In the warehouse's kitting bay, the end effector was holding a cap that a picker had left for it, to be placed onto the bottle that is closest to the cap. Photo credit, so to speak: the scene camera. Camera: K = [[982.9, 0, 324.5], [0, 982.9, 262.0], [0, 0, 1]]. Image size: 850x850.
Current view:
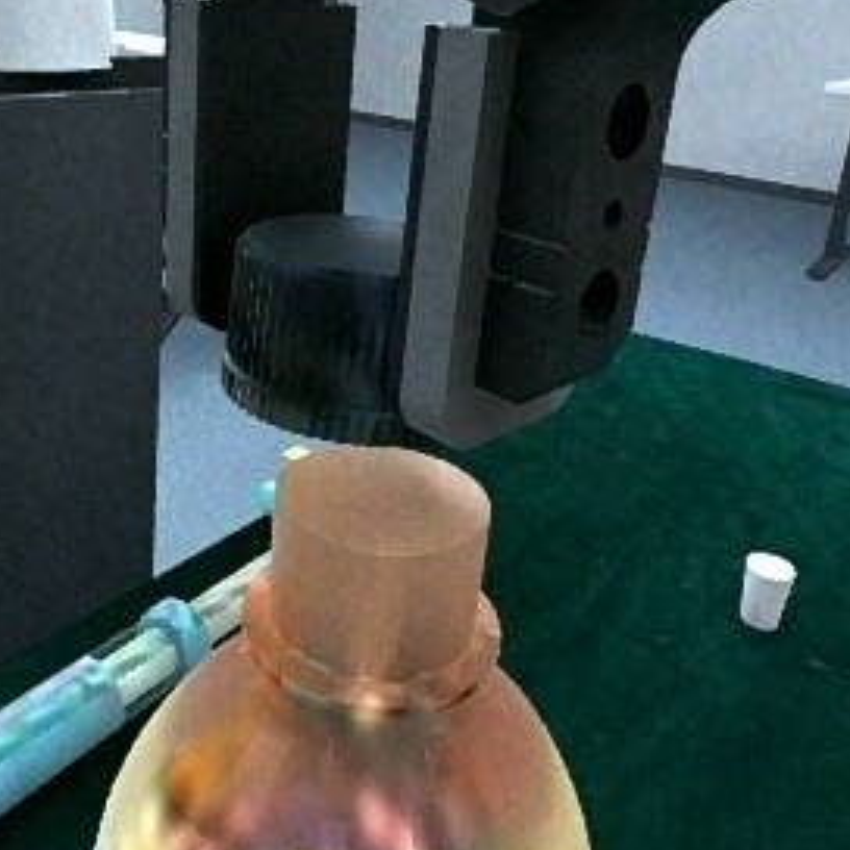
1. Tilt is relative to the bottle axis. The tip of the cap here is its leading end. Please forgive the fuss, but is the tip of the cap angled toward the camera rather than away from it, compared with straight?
Yes

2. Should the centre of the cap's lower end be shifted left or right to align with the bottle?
right

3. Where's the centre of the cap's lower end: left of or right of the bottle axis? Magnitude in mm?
left, 4 mm

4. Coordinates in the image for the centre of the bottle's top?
x=382, y=494

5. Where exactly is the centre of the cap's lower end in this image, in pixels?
x=354, y=388

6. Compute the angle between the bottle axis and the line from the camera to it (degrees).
60.9°

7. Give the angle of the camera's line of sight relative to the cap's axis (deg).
68.4°

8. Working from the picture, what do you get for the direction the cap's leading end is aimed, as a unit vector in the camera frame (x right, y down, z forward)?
[-0.10, 0.96, 0.25]

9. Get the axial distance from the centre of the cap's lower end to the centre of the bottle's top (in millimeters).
12 mm

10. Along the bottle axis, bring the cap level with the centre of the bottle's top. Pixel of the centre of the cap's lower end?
x=346, y=484
